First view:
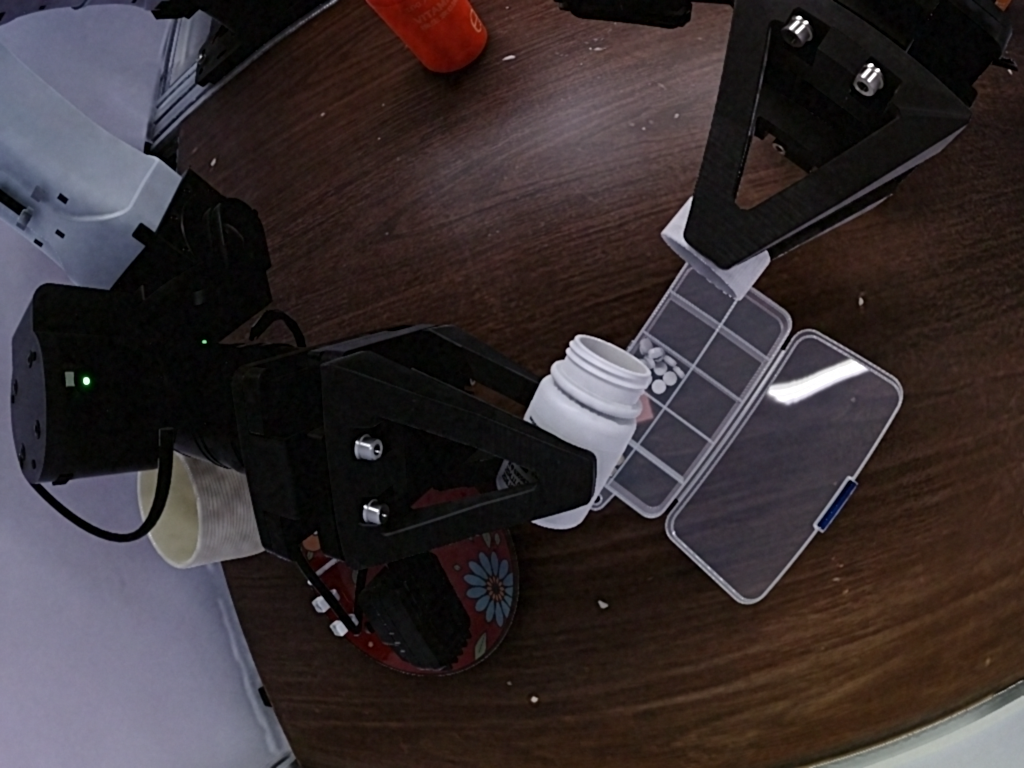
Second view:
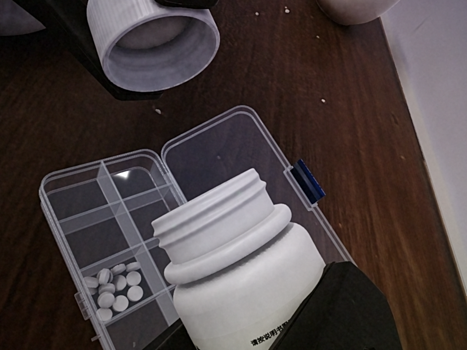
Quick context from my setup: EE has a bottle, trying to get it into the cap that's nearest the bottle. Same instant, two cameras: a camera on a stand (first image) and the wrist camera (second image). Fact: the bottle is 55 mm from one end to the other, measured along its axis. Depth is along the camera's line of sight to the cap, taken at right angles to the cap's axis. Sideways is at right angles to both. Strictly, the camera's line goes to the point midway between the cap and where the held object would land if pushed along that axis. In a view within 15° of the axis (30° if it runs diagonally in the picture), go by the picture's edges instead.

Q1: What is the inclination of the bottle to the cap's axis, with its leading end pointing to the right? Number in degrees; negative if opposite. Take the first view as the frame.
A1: -13
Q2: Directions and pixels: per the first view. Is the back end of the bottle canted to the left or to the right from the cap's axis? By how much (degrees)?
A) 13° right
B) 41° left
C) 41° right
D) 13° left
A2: A
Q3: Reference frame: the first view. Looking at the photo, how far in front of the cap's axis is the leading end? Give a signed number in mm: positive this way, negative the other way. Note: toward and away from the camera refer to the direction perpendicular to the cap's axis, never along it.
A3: 0
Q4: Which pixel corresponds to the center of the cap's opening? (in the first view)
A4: (700,267)
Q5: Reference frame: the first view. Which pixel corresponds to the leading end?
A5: (614,354)
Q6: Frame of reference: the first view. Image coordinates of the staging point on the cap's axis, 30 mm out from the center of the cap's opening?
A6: (635,346)
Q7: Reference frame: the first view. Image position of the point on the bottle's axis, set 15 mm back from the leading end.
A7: (592,397)
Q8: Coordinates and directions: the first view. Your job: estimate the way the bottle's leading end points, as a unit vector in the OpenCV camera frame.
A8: [0.38, -0.86, -0.35]
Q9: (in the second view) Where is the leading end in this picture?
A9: (203,194)
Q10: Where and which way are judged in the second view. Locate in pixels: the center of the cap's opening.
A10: (164,57)
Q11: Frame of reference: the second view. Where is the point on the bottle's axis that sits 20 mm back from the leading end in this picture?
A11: (246,275)
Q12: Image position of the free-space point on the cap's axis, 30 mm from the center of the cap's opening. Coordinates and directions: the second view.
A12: (206,166)
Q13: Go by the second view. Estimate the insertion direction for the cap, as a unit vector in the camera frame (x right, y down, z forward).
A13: [-0.37, -0.90, 0.22]
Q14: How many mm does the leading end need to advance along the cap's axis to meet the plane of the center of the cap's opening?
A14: 36 mm
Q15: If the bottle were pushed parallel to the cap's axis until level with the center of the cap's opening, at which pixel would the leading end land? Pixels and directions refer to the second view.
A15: (152,57)
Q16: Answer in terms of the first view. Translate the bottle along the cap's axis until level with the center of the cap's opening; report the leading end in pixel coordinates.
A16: (691,260)
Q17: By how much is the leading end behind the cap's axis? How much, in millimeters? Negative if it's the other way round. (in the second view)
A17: -2
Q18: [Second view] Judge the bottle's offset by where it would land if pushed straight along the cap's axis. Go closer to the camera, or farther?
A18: Farther.
